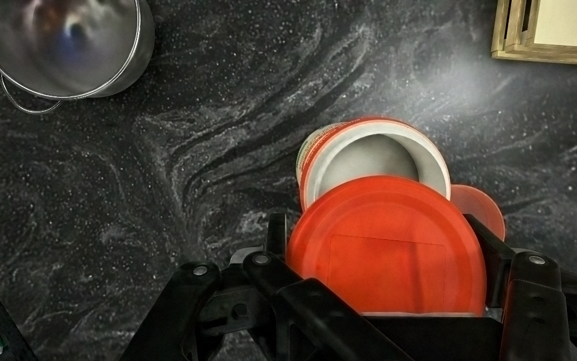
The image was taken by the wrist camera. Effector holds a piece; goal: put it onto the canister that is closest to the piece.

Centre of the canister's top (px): (382, 198)
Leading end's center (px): (377, 271)
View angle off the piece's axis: 14°
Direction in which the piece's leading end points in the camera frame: [0.02, 0.12, 0.99]
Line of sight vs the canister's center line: 18°
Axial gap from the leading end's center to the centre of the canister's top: 32 mm
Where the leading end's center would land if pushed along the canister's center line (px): (360, 246)
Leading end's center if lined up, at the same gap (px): (404, 213)
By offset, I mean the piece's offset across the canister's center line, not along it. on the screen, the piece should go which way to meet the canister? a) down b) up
b
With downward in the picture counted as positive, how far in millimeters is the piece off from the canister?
+23 mm
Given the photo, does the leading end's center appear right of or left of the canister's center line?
Left
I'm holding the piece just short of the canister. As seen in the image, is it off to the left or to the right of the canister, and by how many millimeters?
To the left, 10 mm
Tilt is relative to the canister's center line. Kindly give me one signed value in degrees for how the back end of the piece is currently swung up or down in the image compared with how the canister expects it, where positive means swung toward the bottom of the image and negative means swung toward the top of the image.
-15°
